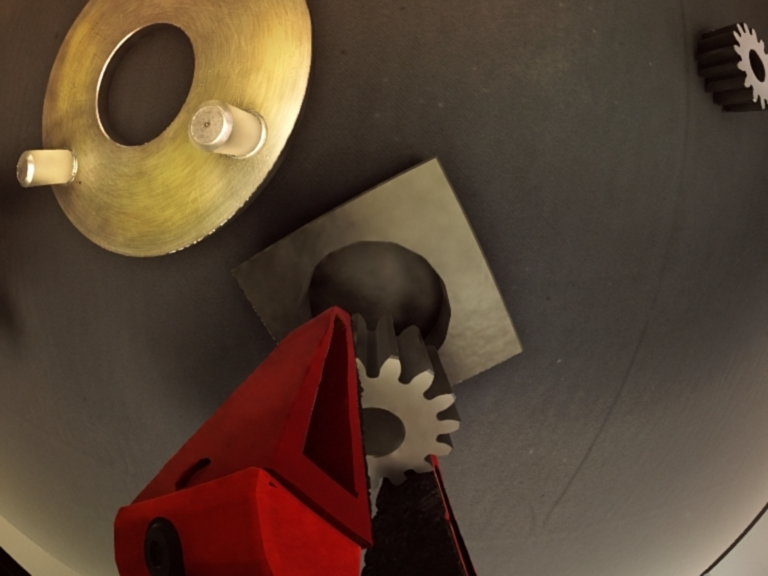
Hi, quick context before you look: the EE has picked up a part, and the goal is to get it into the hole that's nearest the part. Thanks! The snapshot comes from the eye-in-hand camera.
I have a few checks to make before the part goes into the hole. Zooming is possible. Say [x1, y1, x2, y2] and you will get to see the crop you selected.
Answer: [170, 146, 600, 576]
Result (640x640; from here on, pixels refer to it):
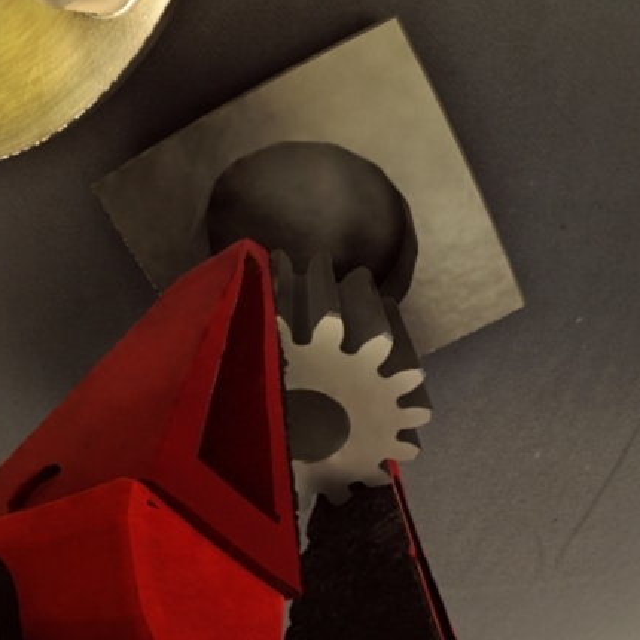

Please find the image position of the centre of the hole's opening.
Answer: [303, 255]

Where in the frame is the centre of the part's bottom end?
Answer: [298, 345]

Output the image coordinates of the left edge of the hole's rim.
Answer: [189, 245]

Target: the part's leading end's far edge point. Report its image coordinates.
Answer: [291, 426]

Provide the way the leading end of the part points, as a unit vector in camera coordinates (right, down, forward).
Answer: [-0.04, -0.28, 0.96]

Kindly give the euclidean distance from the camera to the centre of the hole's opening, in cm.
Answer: 10.1 cm

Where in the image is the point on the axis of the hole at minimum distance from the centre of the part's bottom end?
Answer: [302, 265]

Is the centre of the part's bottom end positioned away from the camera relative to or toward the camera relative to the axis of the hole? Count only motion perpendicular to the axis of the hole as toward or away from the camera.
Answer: away

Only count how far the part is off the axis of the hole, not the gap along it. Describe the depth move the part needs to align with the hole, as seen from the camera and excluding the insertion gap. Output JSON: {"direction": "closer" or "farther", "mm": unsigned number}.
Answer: {"direction": "closer", "mm": 17.4}

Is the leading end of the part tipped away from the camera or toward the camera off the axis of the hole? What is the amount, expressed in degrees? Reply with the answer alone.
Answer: away, 1°

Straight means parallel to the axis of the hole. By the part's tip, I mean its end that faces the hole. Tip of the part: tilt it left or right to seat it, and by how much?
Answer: Right by 3°

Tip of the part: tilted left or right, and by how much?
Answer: Left by 3°
